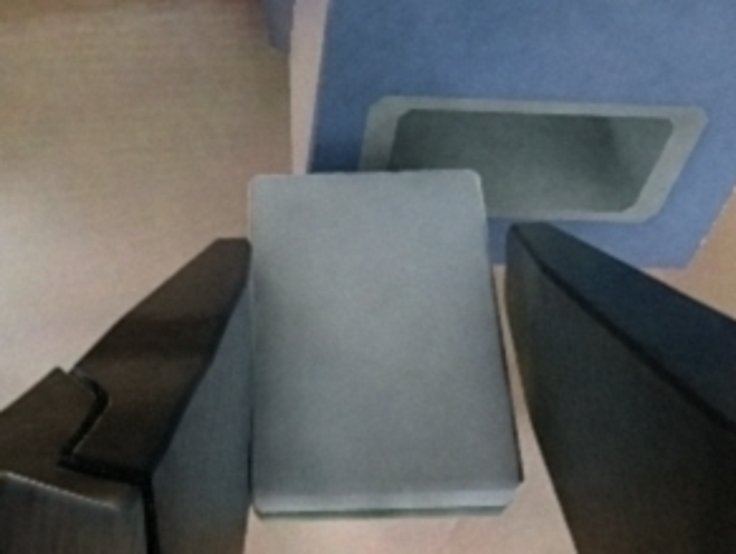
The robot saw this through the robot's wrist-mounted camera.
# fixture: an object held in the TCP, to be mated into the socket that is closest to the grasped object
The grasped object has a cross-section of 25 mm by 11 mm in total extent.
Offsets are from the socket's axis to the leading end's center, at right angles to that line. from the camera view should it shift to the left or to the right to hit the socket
to the right
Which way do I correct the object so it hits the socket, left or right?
right
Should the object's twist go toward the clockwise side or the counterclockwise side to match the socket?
clockwise
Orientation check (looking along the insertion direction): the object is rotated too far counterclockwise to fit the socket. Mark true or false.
True
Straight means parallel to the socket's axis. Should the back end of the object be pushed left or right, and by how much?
Right, 2°
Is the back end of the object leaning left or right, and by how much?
Left, 2°
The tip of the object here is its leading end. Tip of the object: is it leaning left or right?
Right.
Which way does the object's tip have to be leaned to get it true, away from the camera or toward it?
Away
